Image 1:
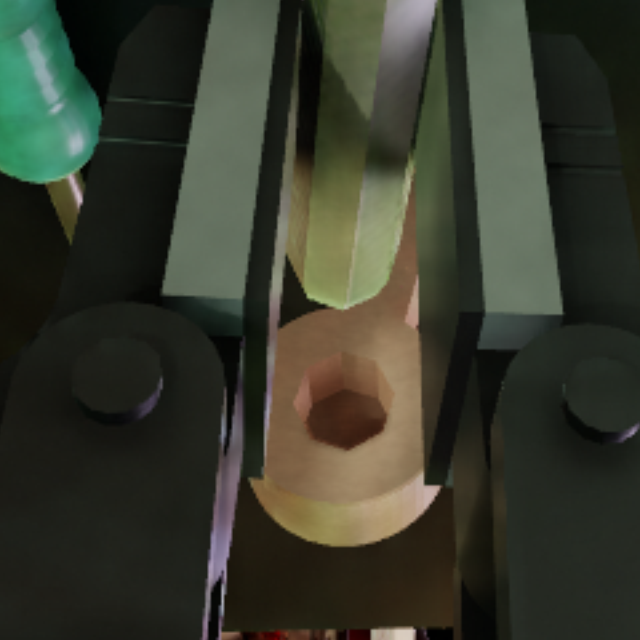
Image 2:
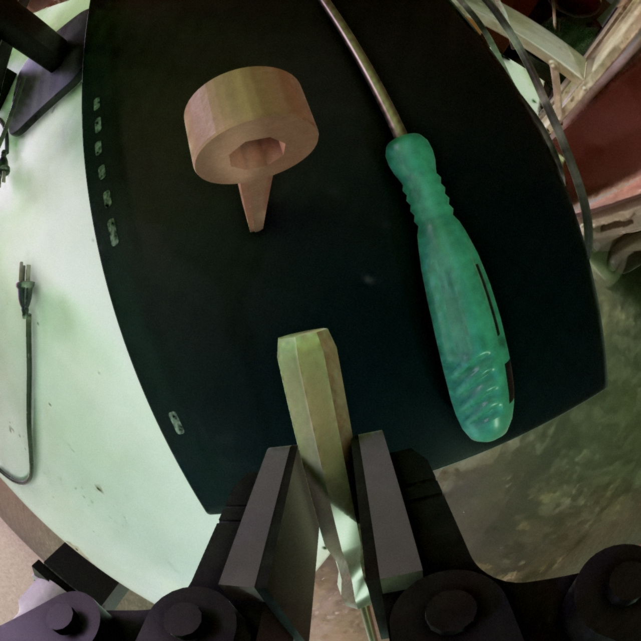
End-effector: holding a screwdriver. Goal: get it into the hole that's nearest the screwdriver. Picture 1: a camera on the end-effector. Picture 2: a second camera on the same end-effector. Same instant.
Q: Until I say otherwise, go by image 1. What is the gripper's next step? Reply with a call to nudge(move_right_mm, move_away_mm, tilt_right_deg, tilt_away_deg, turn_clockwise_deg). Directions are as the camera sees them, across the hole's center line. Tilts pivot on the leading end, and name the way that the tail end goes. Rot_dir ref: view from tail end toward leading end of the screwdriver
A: nudge(-0.8, 3.8, -5, 2, 0)
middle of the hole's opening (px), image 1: [344, 399]
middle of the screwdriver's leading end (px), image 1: [339, 264]
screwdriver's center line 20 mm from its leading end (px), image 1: [351, 157]
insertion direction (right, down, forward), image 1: [-0.03, 0.63, 0.78]
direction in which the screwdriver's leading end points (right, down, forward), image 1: [-0.12, 0.60, 0.79]
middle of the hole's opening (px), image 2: [257, 154]
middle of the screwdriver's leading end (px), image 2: [302, 333]
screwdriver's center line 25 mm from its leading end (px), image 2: [327, 451]
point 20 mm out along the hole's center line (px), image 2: [282, 237]
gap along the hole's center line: 40 mm
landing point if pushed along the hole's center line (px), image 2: [247, 149]
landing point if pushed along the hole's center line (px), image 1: [352, 426]
